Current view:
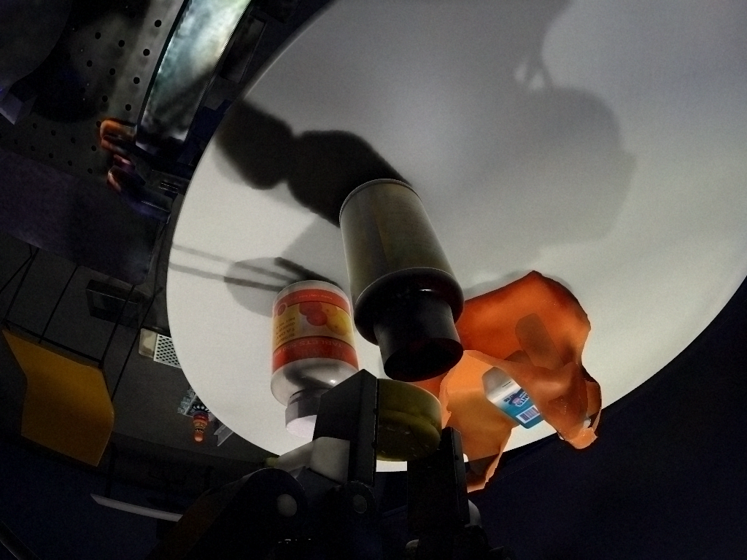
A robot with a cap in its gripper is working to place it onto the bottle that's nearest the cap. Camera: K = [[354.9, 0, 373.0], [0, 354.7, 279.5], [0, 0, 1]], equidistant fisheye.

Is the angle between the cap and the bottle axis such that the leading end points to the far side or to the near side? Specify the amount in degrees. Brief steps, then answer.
Leading end at [386, 406]
10 mm back along its center line: [383, 431]
If it were straight, that would be at [391, 431]
The difference has a component of 1.0 px to the near side
At about 0.95 px/mm, that's 1.0 / 0.95 = 1.1 mm
Its tail end leans asin(1.1 / 10) = 6° that way, so its leading end points to the far side
Answer: far side, 6 degrees
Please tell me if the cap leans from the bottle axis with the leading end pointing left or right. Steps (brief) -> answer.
Leading end at [386, 406]
10 mm back along its center line: [383, 431]
If it were straight, that would be at [391, 431]
The difference has a component of 8.1 px left
At about 2.84 px/mm, that's 8.1 / 2.84 = 2.9 mm
Its tail end leans asin(2.9 / 10) = 17° that way, so its leading end points right
Answer: right
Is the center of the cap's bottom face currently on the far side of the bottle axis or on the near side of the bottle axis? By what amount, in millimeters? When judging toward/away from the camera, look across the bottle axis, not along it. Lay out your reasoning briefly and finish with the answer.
Leading end at [386, 406], bottle at [424, 361]
Gap along the axis ≈ 16.9 mm
Pushed straight on, it lands at [379, 368]
Its miss has a component of 4.4 px to the near side
Scale that way ≈ 1.23 px/mm
Offset = 4.4 / 1.23 = 3.6 mm
Answer: near side, 3.6 mm
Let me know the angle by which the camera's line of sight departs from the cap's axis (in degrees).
63 degrees
